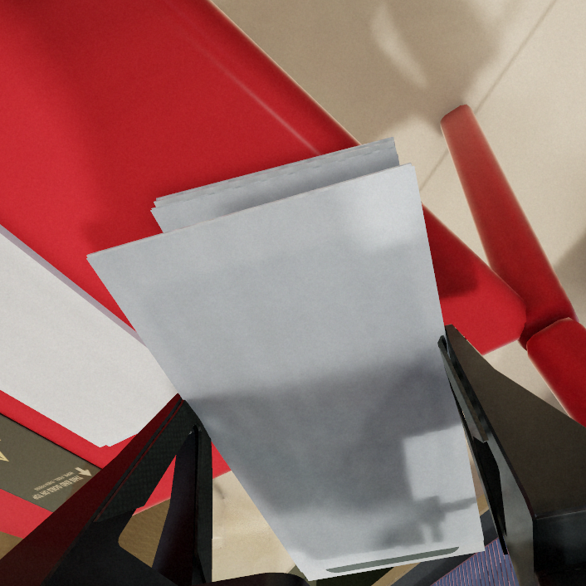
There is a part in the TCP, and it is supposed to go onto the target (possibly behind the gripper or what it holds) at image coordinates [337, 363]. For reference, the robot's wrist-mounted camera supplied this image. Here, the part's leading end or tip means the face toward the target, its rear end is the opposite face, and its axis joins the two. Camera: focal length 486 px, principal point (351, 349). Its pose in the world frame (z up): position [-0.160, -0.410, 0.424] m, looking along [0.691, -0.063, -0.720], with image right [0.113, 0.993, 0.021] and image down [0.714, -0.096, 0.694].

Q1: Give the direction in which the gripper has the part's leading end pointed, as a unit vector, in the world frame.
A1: [0.09, -0.03, -1.00]
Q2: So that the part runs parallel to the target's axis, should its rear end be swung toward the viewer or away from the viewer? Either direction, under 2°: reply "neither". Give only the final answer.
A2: away
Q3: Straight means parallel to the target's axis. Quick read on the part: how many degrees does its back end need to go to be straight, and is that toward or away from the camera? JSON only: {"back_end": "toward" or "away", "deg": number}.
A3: {"back_end": "away", "deg": 6}
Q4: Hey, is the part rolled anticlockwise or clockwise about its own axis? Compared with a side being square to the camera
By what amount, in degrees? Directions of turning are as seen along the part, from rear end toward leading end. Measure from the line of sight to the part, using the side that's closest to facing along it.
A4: 15° anticlockwise
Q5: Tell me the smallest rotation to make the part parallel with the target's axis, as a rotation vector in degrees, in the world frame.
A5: [1, 5, 0]
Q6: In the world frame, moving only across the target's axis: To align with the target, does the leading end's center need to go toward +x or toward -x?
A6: +x
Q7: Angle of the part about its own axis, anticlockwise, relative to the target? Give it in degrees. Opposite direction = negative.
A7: 1
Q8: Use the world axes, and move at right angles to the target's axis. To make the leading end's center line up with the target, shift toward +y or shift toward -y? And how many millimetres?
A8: 2.9 mm -y
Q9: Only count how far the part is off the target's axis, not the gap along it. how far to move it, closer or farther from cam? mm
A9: farther, 11.3 mm
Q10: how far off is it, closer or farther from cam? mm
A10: closer, 11.3 mm
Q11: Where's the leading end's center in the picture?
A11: (342, 443)
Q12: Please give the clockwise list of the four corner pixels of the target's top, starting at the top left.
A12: (148, 210), (397, 147), (452, 455), (305, 478)
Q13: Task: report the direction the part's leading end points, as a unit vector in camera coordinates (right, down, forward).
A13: [-0.04, -0.62, 0.78]
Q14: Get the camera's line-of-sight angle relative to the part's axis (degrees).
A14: 49
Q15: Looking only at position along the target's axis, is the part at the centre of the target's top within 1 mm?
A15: no
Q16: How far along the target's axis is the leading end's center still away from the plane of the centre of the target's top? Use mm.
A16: 50.7 mm
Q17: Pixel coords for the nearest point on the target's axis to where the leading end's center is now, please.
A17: (337, 461)
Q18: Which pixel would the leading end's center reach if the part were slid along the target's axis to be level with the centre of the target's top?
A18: (341, 344)
